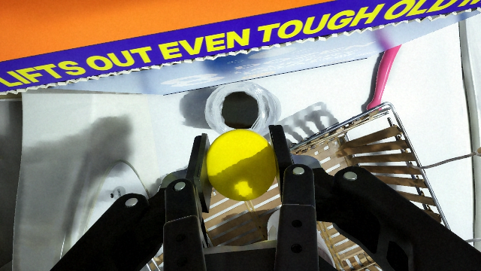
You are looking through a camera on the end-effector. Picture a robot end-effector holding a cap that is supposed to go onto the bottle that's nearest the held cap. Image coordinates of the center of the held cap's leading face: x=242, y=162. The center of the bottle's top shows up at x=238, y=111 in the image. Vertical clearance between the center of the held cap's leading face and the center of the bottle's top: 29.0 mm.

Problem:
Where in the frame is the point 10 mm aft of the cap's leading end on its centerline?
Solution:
x=241, y=163
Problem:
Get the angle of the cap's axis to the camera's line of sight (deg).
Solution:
6
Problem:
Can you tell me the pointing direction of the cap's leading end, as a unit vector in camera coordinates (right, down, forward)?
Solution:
[0.06, 0.00, 1.00]
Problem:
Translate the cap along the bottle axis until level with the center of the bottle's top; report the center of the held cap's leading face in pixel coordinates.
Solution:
x=243, y=153
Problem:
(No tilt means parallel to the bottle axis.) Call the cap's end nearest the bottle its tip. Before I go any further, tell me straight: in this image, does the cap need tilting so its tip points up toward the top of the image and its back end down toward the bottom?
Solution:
Yes
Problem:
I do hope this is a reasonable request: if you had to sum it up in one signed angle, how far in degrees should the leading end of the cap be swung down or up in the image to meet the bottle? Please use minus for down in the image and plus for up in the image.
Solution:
+6°
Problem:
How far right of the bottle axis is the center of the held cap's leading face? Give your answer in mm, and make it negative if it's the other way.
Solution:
3.6
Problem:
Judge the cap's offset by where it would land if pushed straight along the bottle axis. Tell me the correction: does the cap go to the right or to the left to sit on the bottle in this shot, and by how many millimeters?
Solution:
To the left, 3.6 millimeters
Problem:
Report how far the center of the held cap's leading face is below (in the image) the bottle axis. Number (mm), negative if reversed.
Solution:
26.2
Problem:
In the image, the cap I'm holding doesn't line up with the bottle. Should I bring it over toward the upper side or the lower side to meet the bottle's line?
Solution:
upper
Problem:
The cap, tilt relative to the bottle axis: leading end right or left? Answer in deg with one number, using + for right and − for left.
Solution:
1
